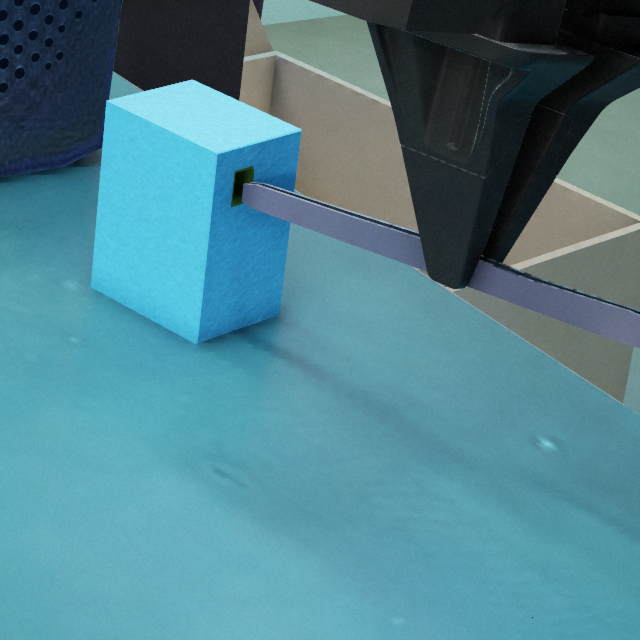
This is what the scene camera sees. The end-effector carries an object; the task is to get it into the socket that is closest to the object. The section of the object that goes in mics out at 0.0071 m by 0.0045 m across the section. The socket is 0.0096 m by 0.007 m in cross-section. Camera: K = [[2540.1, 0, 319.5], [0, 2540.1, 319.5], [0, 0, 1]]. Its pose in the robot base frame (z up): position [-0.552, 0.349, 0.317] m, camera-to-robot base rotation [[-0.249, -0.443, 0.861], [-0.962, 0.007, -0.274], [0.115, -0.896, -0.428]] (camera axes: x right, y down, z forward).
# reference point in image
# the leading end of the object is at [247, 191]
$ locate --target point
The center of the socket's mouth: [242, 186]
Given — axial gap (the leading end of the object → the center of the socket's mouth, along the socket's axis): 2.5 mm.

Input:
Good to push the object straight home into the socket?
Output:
No. Swing the object's tail end 5° down in the image, pivoting on its leading end. Turn it 4° counterclockwise, as seen from its tail end. Then push it straight in.
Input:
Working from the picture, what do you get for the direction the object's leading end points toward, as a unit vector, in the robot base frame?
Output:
[0.83, 0.55, -0.08]
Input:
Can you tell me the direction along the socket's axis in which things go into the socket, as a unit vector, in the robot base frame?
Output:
[0.85, 0.53, 0.00]
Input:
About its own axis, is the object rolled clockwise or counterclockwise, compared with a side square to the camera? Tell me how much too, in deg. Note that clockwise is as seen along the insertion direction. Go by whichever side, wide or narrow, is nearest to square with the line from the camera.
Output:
Counterclockwise, 21°
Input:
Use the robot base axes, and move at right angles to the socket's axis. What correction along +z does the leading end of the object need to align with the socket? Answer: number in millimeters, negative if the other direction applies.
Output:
0.6
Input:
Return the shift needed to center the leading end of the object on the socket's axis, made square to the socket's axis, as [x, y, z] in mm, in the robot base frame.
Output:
[0.3, -0.5, 0.6]
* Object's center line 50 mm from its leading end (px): [384, 240]
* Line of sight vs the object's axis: 50°
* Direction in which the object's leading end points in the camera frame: [-0.74, -0.29, 0.60]
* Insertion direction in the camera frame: [-0.72, -0.37, 0.58]
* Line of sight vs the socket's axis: 51°
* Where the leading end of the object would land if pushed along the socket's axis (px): [241, 188]
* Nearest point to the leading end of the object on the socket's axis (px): [249, 189]
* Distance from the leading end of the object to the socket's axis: 0.8 mm
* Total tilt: 5°
